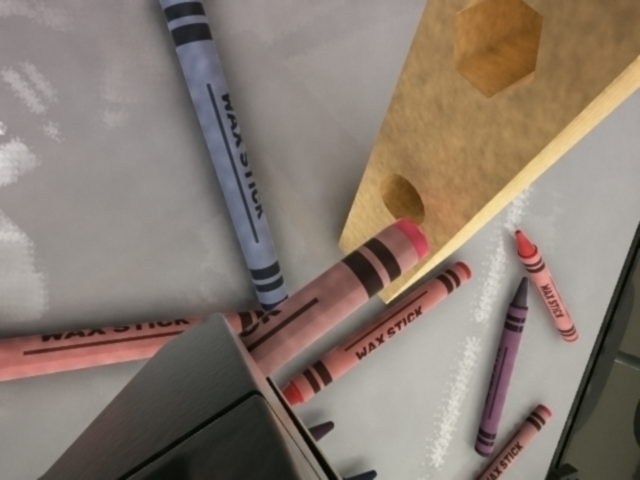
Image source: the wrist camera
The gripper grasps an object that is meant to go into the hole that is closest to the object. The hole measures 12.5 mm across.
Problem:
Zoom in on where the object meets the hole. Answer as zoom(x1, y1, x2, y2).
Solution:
zoom(210, 60, 560, 410)
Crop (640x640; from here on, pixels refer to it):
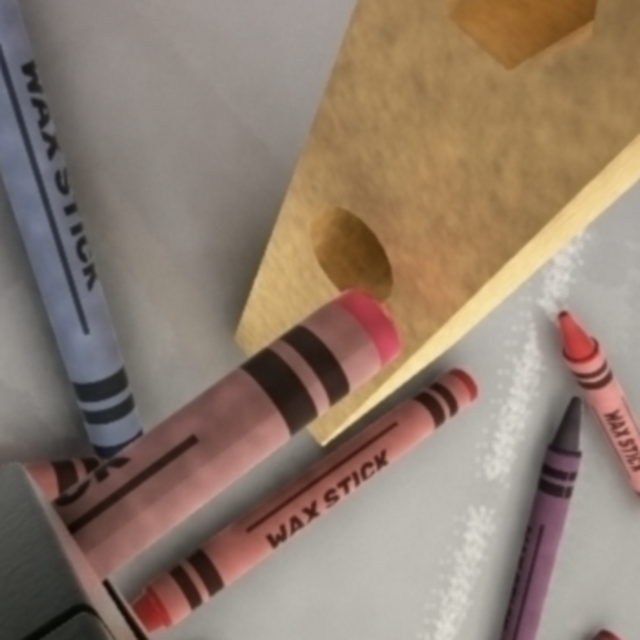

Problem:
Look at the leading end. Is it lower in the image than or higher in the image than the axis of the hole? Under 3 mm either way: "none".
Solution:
lower

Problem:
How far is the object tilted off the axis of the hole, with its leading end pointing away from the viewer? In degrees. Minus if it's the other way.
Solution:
-9

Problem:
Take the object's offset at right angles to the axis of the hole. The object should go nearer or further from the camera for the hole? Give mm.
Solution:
Further, 6.8 mm.

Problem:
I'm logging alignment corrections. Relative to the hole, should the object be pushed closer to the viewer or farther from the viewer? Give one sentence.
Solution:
It should be pushed farther from the viewer.

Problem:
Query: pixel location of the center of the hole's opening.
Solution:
(349, 257)

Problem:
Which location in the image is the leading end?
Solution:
(374, 320)

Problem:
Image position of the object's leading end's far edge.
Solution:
(360, 327)

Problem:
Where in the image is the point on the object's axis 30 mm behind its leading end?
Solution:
(120, 508)

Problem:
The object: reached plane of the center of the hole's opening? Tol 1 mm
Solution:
no

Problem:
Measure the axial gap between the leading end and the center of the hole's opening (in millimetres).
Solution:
6.2 mm

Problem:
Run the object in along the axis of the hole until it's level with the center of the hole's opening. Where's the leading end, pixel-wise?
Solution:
(418, 288)
